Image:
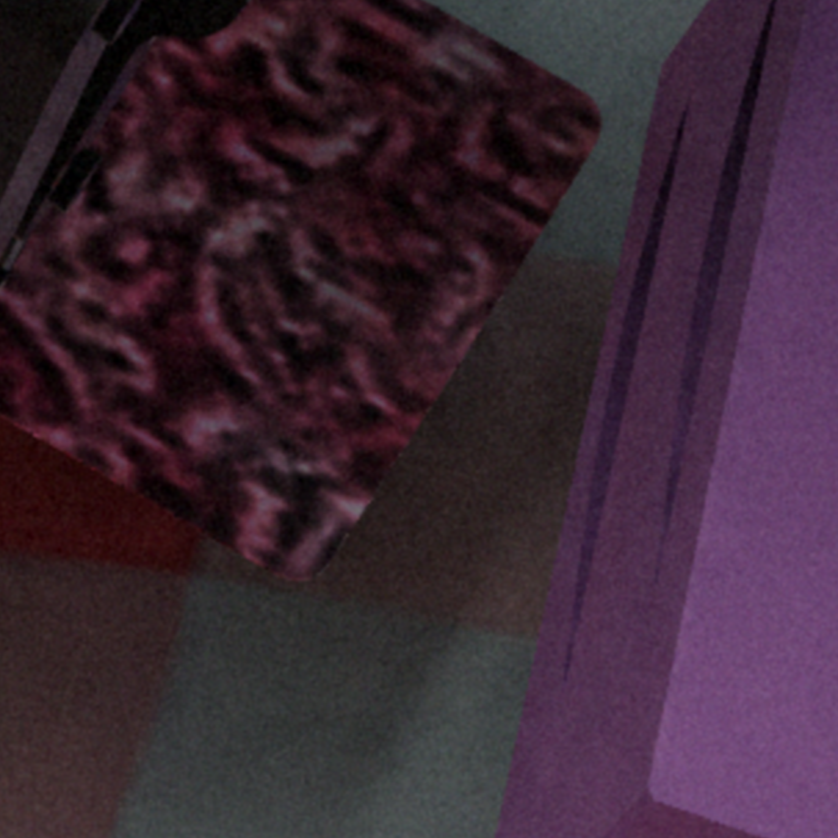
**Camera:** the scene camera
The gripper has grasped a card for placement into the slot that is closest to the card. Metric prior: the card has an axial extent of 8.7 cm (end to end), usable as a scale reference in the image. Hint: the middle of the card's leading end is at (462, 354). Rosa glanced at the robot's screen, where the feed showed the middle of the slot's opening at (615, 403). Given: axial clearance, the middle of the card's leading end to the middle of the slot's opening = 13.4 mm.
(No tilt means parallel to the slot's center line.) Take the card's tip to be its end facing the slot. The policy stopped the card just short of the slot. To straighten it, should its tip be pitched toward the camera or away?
Its tip should be pitched away from the camera.

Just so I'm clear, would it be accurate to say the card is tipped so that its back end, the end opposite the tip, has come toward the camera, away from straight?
No

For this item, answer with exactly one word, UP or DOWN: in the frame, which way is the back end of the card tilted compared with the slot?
UP
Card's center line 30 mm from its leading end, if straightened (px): (119, 231)
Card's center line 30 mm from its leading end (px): (146, 173)
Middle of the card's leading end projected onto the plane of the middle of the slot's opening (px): (612, 408)

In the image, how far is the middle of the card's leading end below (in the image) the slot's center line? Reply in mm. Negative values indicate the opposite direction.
+0.4
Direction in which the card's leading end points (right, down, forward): [0.87, 0.50, -0.03]
